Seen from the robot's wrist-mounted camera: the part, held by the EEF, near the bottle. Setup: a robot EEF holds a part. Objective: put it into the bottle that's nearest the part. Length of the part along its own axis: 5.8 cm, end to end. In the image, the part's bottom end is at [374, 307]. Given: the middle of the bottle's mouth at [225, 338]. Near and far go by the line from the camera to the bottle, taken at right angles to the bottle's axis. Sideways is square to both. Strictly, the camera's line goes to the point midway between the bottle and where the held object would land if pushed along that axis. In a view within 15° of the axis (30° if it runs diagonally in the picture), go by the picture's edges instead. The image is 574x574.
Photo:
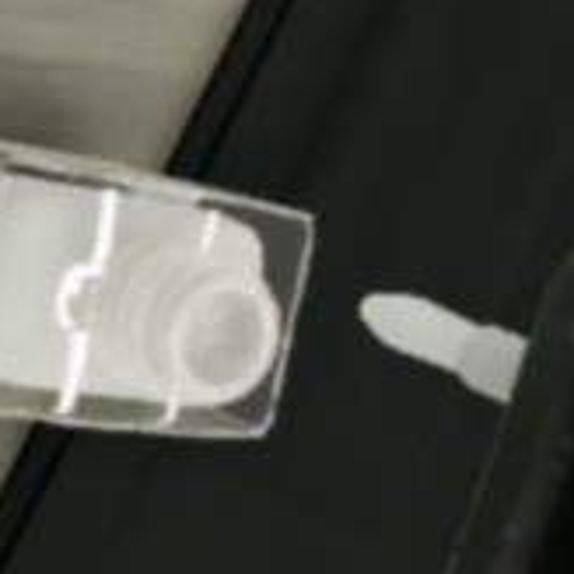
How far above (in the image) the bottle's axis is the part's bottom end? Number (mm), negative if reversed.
6

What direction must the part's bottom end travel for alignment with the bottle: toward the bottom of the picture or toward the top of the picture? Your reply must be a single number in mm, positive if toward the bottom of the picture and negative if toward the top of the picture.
6

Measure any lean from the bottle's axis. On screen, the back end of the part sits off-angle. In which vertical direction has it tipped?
Down

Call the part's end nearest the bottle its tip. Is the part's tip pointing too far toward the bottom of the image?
No

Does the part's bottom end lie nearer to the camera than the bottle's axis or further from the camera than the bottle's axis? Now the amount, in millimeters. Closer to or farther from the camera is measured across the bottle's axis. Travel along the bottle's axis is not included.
0 mm

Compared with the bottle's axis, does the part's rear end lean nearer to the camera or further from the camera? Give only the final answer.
further

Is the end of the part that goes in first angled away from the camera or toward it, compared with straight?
toward

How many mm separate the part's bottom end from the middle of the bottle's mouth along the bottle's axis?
16 mm

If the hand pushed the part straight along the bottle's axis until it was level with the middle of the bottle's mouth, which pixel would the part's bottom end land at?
[254, 267]
